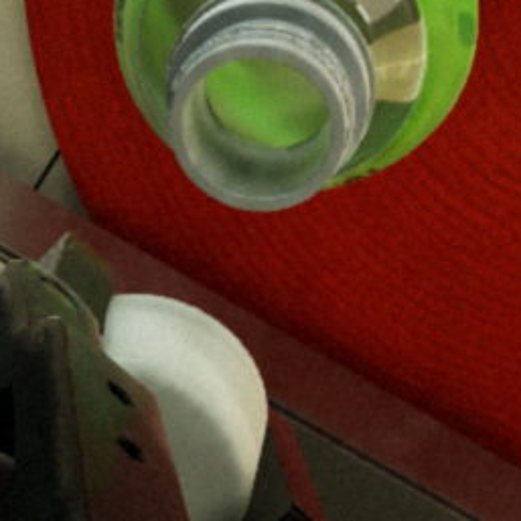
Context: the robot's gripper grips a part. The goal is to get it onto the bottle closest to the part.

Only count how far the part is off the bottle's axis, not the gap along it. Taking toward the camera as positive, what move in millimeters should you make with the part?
23.6 mm
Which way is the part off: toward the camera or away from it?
Away from the camera, 23.6 mm.
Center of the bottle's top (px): (255,130)
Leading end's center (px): (148,397)
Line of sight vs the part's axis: 33°
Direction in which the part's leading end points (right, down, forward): [0.17, -0.42, 0.89]
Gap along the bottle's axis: 37.2 mm
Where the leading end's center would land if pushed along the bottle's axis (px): (197,266)
